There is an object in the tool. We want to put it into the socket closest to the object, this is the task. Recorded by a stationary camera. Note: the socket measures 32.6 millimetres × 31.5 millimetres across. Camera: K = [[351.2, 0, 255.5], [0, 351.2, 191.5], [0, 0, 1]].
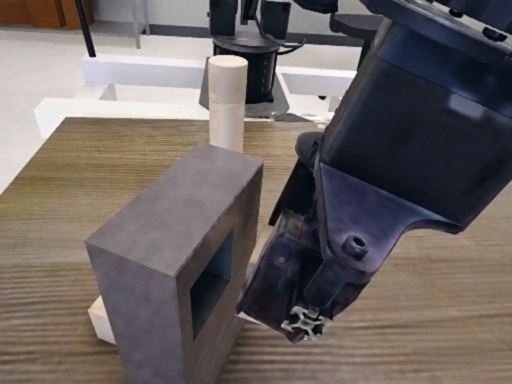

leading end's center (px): [250, 266]
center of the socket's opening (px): [213, 283]
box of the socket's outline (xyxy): [189, 227, 233, 342]
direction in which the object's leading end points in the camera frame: [-0.95, -0.29, 0.11]

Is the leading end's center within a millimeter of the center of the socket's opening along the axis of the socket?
no
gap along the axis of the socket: 9 mm
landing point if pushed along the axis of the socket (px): [231, 260]

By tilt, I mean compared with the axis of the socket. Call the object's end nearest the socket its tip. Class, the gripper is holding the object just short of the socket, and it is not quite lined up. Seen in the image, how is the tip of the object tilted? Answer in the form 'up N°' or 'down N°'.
down 2°

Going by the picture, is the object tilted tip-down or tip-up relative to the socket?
tip-down

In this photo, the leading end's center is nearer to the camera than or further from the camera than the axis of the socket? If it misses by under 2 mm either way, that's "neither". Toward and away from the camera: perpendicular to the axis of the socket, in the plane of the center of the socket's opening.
further

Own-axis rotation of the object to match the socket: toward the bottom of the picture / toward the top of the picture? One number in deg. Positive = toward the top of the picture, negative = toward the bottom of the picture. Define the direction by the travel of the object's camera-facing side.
-11

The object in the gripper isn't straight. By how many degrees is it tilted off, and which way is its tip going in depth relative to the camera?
9°, tip toward the camera

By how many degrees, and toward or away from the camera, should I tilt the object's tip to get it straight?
9 degrees, away from the camera.
